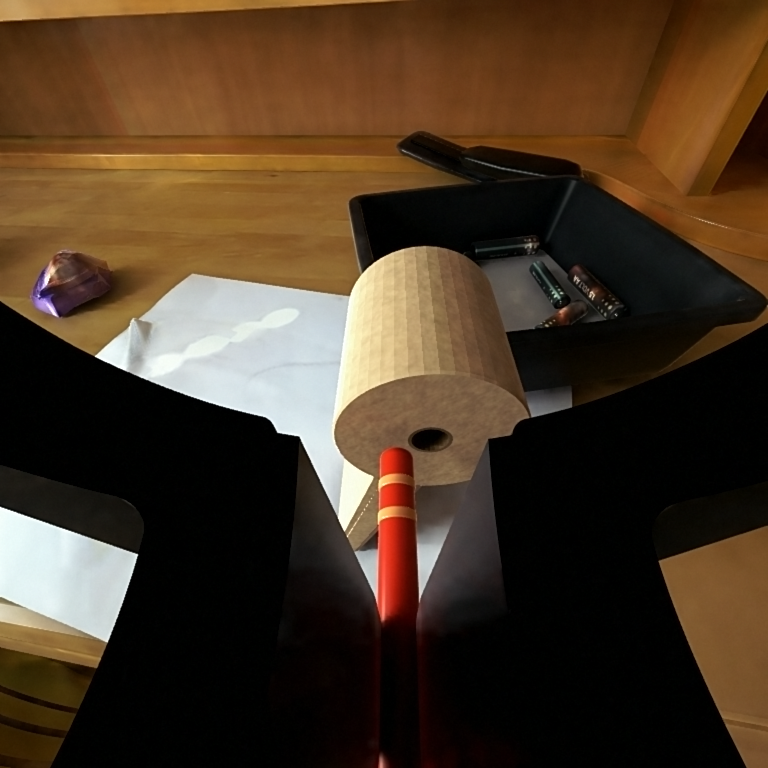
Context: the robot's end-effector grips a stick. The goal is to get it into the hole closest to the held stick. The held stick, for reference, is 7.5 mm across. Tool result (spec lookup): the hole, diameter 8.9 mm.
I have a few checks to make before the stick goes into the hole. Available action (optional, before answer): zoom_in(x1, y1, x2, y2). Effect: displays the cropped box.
zoom_in(230, 360, 520, 650)
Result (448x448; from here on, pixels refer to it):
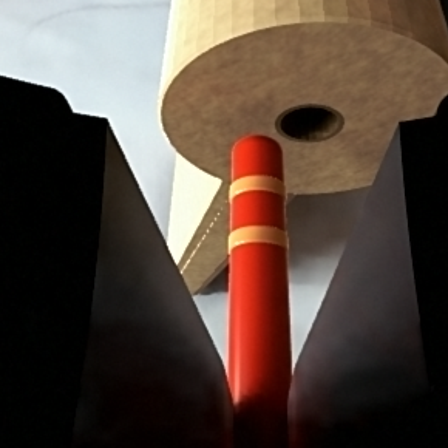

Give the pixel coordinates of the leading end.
(257, 144)

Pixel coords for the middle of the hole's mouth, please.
(309, 124)

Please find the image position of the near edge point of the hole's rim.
(309, 107)

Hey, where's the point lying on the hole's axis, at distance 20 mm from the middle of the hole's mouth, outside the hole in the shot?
(319, 253)

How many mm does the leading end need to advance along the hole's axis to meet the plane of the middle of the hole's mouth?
5.7 mm

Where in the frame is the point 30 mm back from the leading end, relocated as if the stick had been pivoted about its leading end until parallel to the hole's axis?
(258, 383)

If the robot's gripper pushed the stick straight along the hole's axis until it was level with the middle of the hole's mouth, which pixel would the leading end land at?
(257, 110)

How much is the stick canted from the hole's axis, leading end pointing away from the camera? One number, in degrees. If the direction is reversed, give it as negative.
-1

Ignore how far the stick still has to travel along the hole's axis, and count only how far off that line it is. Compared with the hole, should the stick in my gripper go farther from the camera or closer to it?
It should go farther from the camera.

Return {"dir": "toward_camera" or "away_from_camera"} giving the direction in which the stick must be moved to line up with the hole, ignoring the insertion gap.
{"dir": "away_from_camera"}
